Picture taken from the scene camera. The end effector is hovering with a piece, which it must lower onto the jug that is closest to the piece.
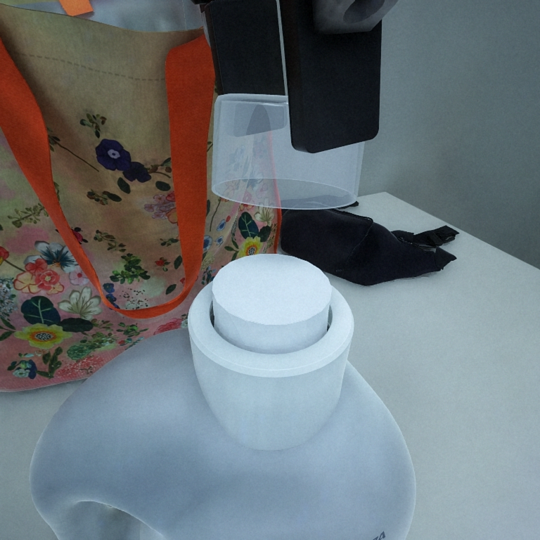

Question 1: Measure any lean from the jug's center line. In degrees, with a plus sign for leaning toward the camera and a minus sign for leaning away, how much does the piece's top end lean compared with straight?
-11°
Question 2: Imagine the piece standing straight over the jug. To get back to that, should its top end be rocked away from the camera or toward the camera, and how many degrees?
Toward the camera, 11 degrees.
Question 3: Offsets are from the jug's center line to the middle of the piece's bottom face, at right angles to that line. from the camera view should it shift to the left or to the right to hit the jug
to the left
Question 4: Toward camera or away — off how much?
12 mm away from the camera.
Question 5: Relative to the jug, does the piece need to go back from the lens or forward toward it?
Forward toward the lens, 12 mm.
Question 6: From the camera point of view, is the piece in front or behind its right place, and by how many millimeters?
Behind, 12 mm
